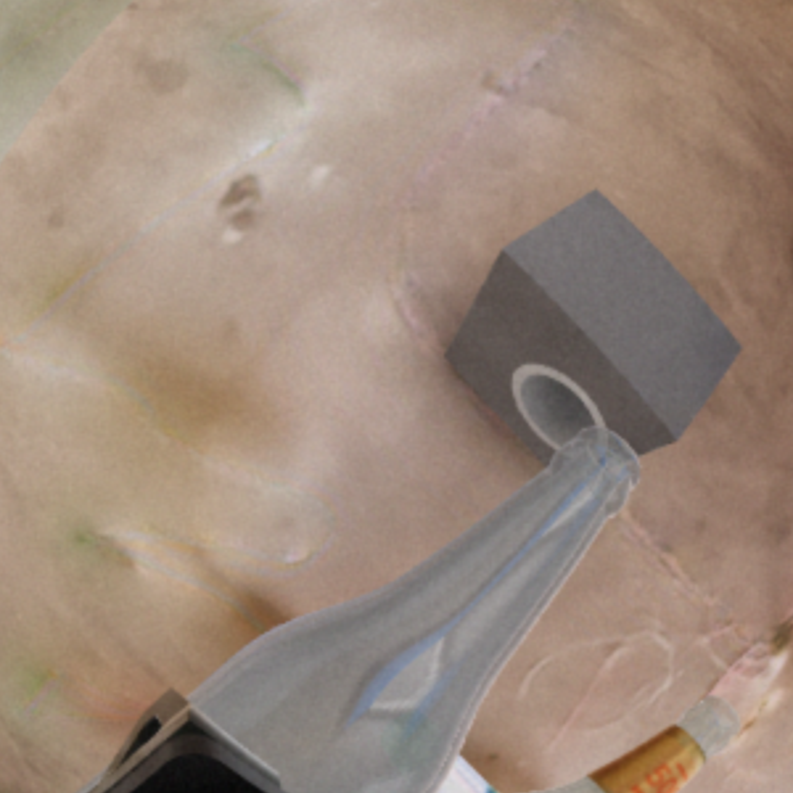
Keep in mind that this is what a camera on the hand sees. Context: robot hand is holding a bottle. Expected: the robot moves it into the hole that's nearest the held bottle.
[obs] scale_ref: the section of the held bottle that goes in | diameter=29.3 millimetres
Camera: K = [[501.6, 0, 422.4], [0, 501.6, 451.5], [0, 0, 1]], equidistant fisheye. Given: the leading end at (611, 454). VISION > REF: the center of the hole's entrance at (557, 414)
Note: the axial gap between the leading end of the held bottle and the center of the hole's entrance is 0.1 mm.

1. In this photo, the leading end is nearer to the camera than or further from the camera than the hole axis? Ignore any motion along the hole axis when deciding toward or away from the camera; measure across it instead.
nearer

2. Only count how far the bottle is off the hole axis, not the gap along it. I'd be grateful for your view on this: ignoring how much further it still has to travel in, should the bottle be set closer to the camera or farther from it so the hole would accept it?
farther

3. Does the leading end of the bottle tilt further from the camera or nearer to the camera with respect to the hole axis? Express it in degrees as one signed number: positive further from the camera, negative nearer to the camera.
0

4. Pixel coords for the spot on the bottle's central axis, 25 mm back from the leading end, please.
(567, 503)

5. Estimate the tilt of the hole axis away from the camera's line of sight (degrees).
59°

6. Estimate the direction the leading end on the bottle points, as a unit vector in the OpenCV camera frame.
[0.72, -0.63, 0.29]

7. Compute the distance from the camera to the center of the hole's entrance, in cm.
18.2 cm

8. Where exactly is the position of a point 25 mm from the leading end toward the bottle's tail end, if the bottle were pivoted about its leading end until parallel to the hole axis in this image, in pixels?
(568, 504)

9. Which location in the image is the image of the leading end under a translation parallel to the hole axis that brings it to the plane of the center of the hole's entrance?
(611, 454)

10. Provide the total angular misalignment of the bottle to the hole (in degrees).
0°
